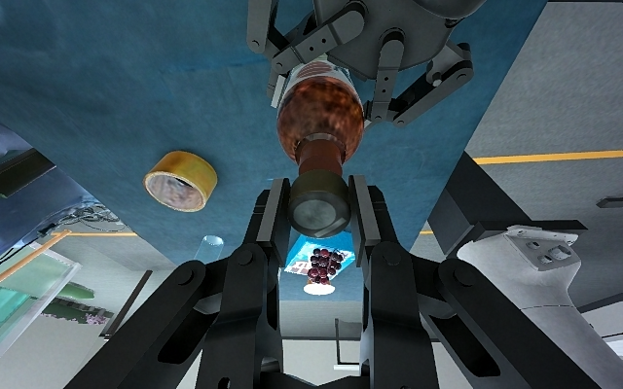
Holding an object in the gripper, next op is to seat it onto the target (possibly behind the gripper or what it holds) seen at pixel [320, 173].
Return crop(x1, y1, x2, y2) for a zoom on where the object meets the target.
crop(260, 140, 380, 260)
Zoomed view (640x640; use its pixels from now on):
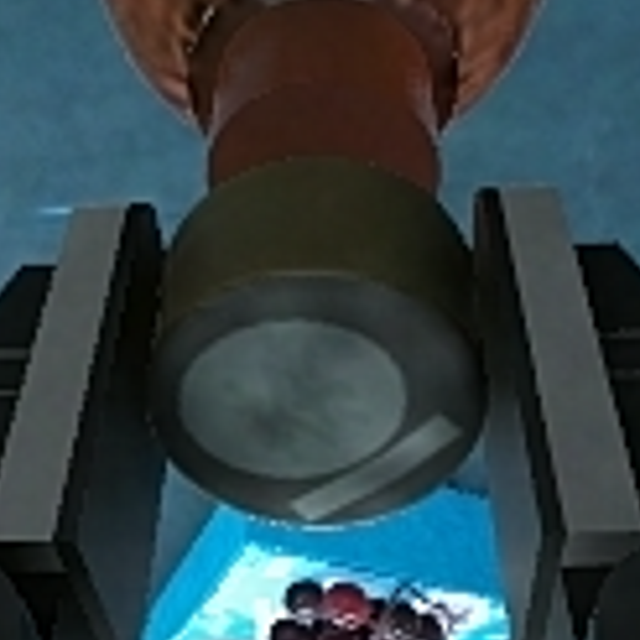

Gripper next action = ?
Swing the object's tail end 10.0° further from the camera, pivoting on its leading end. Move the object 2.5 mm nearer to the camera. Then slide it straight on.
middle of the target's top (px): (323, 179)
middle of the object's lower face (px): (318, 294)
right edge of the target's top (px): (442, 177)
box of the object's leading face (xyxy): [162, 154, 475, 411]
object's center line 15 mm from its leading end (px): (316, 393)
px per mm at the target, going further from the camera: 7.3
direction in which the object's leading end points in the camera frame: [0.04, -0.57, 0.82]
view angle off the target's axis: 38.9°

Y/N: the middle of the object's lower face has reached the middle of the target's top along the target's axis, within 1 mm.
no
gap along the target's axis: 14.7 mm
